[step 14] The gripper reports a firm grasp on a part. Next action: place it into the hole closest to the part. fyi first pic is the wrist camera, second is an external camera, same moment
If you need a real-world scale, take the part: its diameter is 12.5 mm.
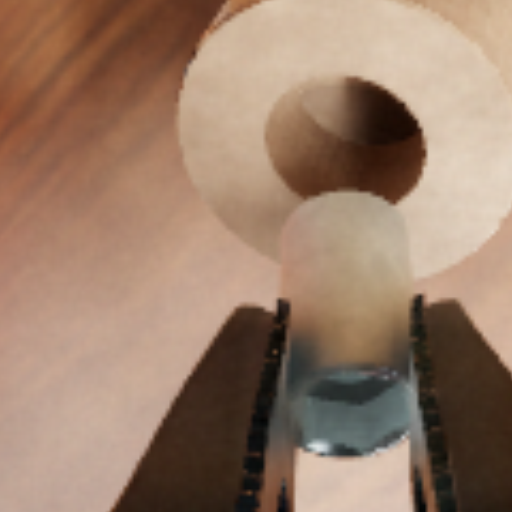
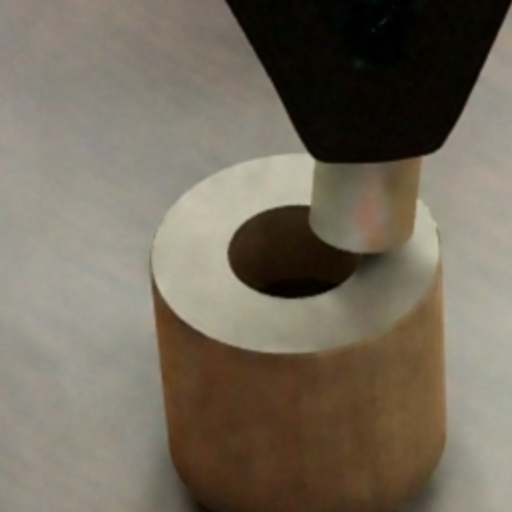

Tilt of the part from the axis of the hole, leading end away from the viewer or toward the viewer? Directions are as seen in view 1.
Toward

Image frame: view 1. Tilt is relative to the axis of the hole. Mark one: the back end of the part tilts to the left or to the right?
right

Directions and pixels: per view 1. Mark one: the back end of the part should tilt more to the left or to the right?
left

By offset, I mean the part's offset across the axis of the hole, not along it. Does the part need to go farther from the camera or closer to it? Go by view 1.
Closer to the camera, by 7 mm.

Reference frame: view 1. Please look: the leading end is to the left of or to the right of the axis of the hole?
Right

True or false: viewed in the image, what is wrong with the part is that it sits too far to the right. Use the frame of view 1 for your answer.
True
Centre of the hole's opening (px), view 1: (345, 146)
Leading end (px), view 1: (344, 234)
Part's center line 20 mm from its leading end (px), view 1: (351, 410)
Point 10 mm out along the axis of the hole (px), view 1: (322, 209)
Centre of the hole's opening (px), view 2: (295, 250)
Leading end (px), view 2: (361, 228)
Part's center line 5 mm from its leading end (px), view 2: (365, 191)
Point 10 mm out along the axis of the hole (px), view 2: (290, 189)
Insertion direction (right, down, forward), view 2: [0.03, 0.69, 0.72]
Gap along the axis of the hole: 3 mm
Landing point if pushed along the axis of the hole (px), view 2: (362, 248)
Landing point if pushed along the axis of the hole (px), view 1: (351, 213)

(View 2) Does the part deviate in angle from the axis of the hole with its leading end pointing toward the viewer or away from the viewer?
Toward
